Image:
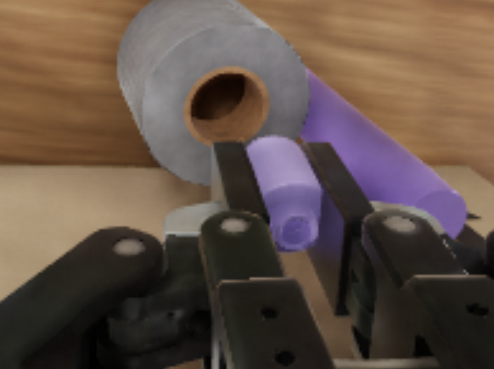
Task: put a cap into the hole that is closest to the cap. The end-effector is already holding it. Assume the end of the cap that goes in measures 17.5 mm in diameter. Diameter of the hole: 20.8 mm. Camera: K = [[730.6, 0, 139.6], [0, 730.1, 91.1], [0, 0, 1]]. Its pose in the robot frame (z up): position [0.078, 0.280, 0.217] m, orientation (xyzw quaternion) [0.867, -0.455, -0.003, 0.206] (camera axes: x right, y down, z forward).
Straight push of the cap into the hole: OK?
No. Tilt the cap's back end 9 degrees to the right and 5 degrees toward the top of the picture, pivoting on its leading end. Then guide it straight in.

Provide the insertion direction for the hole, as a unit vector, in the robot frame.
[0.00, 0.00, -1.00]

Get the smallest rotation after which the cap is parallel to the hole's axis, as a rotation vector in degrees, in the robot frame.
[5, 10, 0]

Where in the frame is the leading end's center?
(270, 164)

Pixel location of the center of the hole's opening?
(227, 108)

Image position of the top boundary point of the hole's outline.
(228, 72)

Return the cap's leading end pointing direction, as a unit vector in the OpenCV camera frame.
[-0.02, -0.44, 0.90]

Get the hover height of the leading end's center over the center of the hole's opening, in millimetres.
34.2 mm

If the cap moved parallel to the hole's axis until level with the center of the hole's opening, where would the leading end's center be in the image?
(227, 108)

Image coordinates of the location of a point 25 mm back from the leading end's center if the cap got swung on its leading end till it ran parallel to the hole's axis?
(314, 221)
